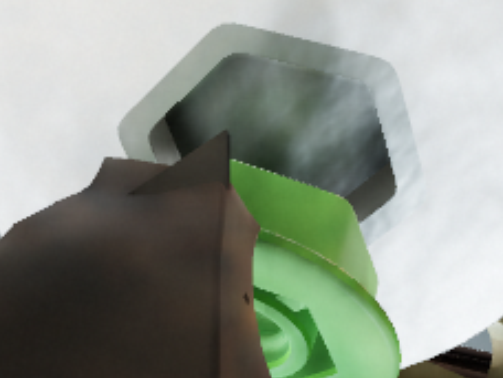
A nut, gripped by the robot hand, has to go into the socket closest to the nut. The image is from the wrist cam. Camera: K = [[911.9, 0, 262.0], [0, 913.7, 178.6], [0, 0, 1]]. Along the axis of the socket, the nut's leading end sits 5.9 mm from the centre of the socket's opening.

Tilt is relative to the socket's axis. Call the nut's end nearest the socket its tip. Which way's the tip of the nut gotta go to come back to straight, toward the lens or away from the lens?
Away
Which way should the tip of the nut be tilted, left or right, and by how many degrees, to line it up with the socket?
Left, 9 degrees
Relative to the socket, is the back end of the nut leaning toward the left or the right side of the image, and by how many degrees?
Toward the left side, 9 degrees
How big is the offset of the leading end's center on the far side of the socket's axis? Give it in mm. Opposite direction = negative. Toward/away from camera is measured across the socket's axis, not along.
6.4
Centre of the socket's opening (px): (273, 164)
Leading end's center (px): (260, 241)
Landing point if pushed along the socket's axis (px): (265, 209)
